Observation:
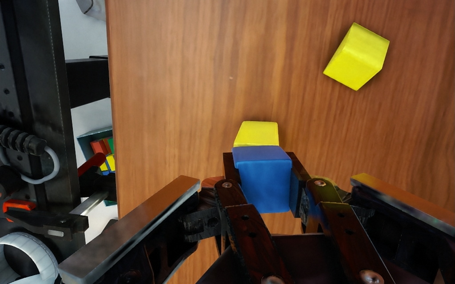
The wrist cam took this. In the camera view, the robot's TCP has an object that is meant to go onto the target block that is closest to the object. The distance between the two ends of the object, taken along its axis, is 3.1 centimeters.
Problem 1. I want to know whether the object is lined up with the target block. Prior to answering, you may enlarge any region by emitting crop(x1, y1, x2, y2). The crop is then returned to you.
crop(210, 130, 310, 230)
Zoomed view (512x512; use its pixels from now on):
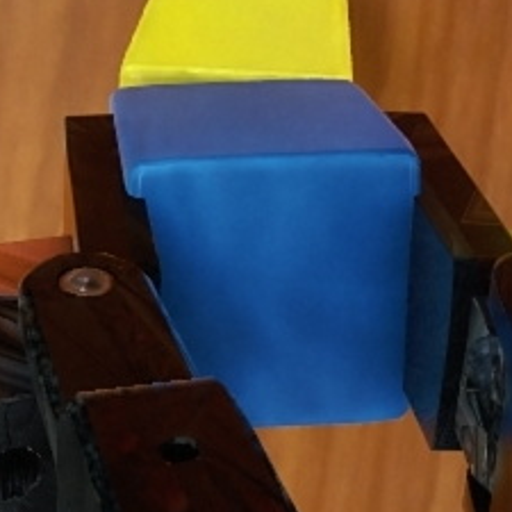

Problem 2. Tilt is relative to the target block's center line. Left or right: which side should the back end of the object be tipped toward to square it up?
Left

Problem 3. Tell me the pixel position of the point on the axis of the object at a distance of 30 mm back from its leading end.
[272, 295]

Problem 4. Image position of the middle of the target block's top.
[230, 180]

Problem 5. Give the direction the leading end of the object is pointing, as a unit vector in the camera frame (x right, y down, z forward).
[-0.05, -0.24, 0.97]

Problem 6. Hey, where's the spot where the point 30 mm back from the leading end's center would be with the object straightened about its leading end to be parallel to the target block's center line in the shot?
[211, 313]

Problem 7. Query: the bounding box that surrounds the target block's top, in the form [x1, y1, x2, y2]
[116, 65, 354, 293]

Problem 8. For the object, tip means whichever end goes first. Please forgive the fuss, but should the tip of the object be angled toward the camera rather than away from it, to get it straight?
Yes

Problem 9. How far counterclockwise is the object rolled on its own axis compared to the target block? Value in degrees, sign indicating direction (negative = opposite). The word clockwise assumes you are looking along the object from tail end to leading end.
1.1

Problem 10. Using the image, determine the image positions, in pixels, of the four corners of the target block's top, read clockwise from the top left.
[117, 65], [354, 76], [341, 293], [116, 277]

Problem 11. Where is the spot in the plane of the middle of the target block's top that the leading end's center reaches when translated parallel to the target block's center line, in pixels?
[232, 177]

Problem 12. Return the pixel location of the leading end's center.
[229, 197]

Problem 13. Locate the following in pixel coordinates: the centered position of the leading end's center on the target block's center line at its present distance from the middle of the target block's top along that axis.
[227, 200]
